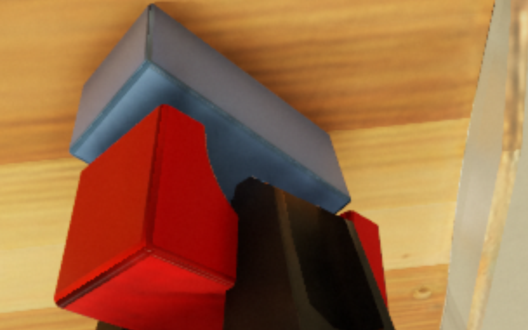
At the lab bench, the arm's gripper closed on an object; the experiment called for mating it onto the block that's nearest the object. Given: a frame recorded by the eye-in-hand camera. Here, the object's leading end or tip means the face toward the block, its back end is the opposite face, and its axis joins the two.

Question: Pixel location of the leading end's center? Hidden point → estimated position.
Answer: (238, 200)
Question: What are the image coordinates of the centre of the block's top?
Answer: (219, 179)
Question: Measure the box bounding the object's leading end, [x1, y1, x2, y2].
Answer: [78, 100, 380, 268]
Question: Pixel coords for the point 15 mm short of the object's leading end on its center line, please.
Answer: (236, 262)
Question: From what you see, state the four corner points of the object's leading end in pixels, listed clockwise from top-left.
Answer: (78, 172), (163, 100), (380, 225), (289, 268)
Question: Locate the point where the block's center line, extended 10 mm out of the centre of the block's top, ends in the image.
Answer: (221, 209)
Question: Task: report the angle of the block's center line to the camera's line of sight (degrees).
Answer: 39°
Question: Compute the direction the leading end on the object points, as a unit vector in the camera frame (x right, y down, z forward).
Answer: [0.01, -0.81, 0.58]
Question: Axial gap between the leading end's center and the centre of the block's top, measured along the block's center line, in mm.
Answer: 8 mm
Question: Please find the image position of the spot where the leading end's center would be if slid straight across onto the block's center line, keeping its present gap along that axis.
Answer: (221, 204)
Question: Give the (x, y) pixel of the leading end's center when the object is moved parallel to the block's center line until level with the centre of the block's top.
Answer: (235, 175)
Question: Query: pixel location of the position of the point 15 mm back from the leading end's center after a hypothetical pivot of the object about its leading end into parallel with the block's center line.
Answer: (244, 250)
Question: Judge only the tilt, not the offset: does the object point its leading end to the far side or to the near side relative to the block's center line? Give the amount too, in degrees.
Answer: Near side, 15°
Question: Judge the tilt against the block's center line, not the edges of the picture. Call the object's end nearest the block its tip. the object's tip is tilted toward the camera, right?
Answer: yes
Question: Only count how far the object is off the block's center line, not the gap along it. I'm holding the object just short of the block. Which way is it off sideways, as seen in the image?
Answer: Right.
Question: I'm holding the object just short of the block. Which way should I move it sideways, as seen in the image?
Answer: Left.
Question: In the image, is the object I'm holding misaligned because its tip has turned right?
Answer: Yes
